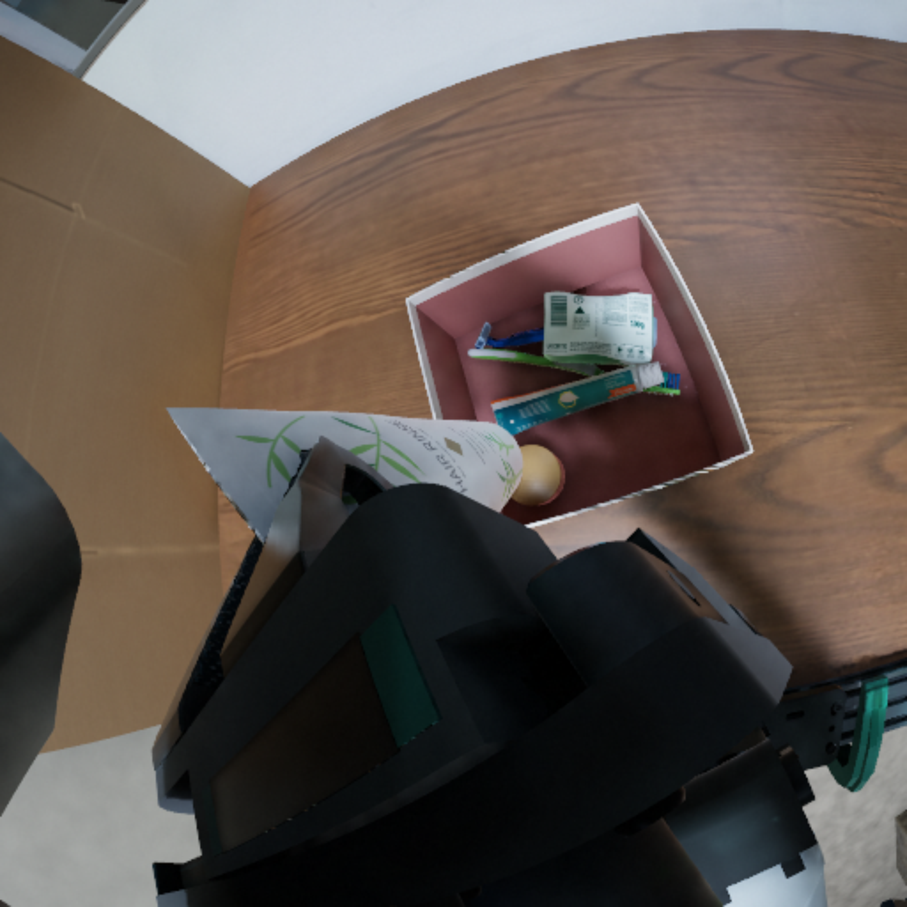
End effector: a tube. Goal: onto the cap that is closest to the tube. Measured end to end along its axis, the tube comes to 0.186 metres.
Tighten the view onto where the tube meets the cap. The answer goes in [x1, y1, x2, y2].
[220, 240, 600, 620]
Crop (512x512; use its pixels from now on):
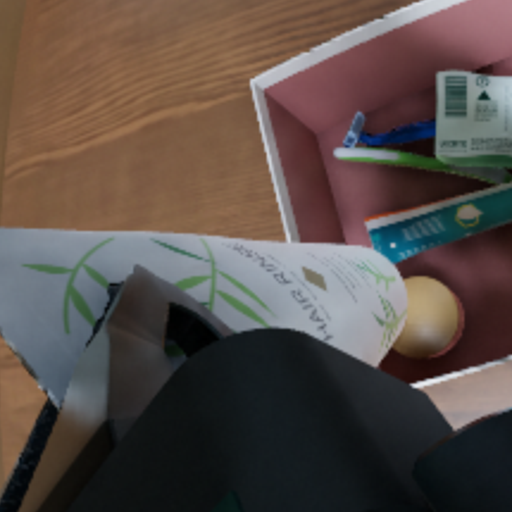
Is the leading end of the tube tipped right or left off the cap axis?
left
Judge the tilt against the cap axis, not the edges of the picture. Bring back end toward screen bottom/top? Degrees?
Toward screen top, 10°
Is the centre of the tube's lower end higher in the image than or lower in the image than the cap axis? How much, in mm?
lower, 0.9 mm
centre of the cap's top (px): [418, 316]
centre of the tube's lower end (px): [352, 302]
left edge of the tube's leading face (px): [298, 305]
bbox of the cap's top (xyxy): [379, 275, 458, 358]
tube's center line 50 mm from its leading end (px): [319, 312]
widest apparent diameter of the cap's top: 83 px
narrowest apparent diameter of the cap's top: 78 px
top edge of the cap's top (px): [417, 275]
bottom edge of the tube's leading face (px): [354, 358]
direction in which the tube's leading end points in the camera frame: [0.29, -0.05, 0.96]
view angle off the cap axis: 14°
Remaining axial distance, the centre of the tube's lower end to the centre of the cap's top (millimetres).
Unclear from nearly end-on: about 75 to 111 mm. A look from the side would settle it.
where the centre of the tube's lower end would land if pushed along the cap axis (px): [408, 318]
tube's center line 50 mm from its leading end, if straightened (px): [303, 288]
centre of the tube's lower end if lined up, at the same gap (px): [365, 299]
